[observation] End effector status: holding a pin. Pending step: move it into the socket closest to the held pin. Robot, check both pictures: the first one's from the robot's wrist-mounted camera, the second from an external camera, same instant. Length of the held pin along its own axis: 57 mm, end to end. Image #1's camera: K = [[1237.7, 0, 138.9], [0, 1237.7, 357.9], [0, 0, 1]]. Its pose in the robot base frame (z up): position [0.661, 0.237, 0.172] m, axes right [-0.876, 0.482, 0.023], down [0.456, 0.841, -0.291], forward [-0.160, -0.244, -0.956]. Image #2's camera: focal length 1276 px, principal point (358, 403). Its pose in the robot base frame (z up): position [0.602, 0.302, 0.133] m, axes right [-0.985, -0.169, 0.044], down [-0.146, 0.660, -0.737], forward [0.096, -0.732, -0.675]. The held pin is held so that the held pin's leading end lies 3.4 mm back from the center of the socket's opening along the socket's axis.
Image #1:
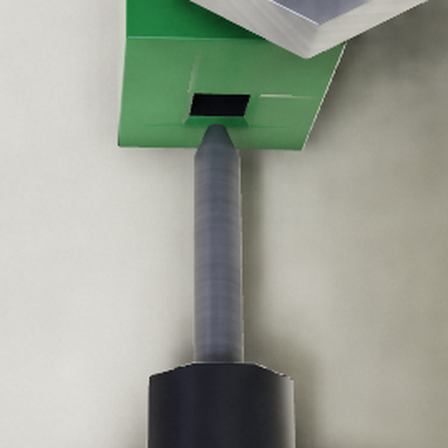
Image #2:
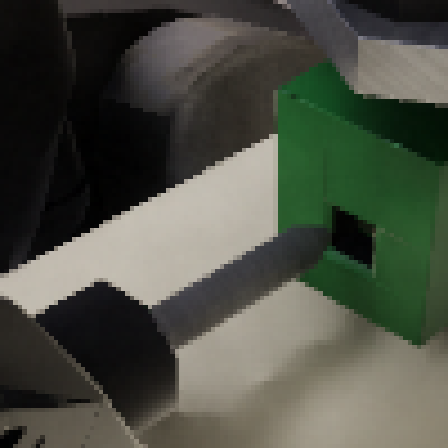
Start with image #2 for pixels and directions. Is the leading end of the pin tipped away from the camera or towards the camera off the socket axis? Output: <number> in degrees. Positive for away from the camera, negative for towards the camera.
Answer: 3
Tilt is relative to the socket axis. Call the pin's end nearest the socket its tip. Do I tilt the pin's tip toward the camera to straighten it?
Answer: Yes.
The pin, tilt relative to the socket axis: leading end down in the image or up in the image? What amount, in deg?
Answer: 3° down
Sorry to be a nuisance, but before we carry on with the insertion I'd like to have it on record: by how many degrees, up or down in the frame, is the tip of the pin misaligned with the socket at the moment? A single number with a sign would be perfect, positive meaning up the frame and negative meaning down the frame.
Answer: -3°
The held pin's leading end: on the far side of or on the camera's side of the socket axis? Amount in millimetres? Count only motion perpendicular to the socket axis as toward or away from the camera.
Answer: 1.5 mm to the camera's side
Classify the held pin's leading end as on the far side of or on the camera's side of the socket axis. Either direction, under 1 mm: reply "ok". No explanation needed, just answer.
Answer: Camera's side
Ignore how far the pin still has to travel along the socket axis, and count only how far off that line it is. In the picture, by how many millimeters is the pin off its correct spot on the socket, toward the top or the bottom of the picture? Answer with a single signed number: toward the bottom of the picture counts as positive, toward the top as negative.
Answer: -2.1 mm
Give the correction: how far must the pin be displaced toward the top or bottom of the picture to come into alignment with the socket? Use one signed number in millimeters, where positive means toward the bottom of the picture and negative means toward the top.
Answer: +2.1 mm
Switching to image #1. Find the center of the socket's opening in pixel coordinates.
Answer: (219, 108)
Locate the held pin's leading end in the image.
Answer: (216, 126)
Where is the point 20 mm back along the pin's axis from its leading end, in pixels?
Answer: (217, 298)
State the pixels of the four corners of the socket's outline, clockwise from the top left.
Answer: (193, 94), (250, 95), (244, 122), (190, 121)
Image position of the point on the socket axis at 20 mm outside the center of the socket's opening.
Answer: (221, 280)
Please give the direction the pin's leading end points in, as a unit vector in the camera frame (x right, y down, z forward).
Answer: [0.01, -0.94, 0.34]
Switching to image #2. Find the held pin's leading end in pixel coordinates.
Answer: (326, 233)
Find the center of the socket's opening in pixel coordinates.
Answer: (350, 239)
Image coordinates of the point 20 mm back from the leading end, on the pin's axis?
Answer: (197, 309)
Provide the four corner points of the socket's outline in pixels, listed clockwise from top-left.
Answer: (329, 206), (372, 227), (370, 273), (328, 251)
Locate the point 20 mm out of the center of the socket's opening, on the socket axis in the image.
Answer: (227, 325)
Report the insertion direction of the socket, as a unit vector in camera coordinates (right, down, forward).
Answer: [0.63, -0.52, 0.58]
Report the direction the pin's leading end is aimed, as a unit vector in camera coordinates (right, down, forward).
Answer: [0.63, -0.46, 0.62]
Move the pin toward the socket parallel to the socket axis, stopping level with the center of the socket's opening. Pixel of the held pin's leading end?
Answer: (346, 219)
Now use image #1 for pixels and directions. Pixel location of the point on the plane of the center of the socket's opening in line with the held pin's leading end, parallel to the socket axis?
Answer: (216, 97)
